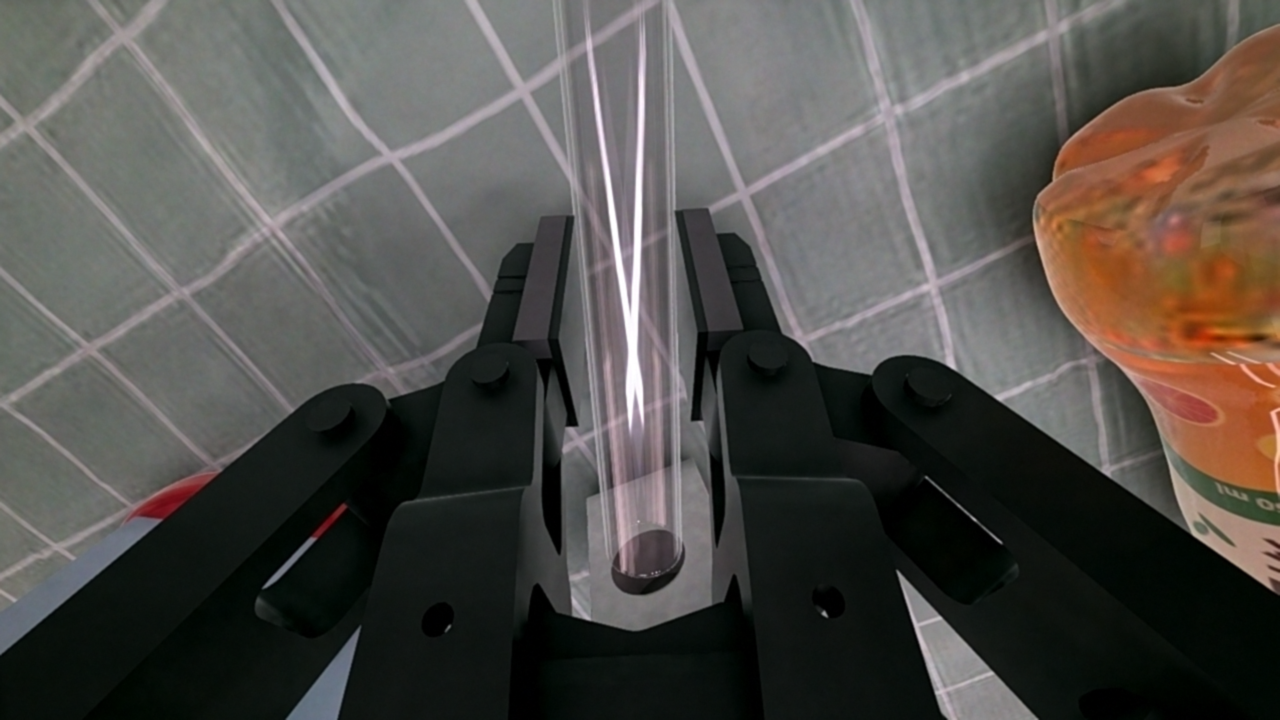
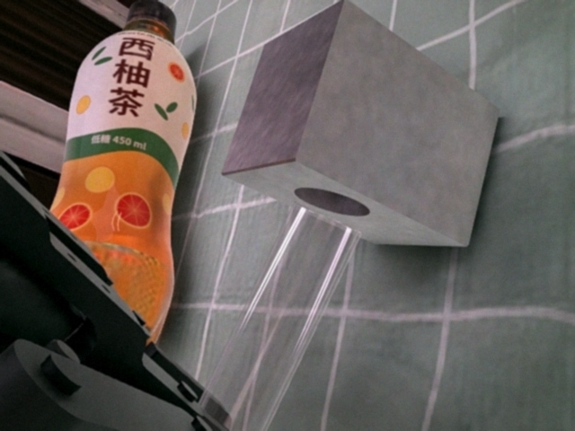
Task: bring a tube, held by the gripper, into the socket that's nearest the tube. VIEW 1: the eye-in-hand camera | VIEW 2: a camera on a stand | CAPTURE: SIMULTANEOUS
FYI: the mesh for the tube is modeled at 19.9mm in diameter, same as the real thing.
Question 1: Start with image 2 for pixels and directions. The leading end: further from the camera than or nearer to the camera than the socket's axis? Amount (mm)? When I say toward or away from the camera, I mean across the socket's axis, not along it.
Further, 0.5 mm

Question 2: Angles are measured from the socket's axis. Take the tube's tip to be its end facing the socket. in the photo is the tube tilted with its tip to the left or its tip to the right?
right

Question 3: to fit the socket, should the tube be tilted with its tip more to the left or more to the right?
left

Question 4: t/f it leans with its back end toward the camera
false

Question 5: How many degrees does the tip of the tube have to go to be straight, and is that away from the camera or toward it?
14.2°, away from the camera
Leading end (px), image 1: (644, 548)
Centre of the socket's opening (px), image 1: (647, 560)
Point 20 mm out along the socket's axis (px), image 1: (621, 504)
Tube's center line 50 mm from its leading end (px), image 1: (633, 375)
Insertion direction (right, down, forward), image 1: [0.33, 0.86, 0.39]
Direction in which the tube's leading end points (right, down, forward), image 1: [0.05, 0.93, 0.37]
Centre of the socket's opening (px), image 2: (331, 202)
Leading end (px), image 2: (328, 216)
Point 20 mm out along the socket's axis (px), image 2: (310, 274)
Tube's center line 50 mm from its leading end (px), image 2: (248, 383)
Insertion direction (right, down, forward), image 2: [0.29, -0.94, 0.20]
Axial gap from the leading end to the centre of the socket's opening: 3.9 mm
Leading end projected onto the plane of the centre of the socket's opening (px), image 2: (332, 203)
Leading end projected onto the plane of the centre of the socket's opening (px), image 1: (648, 558)
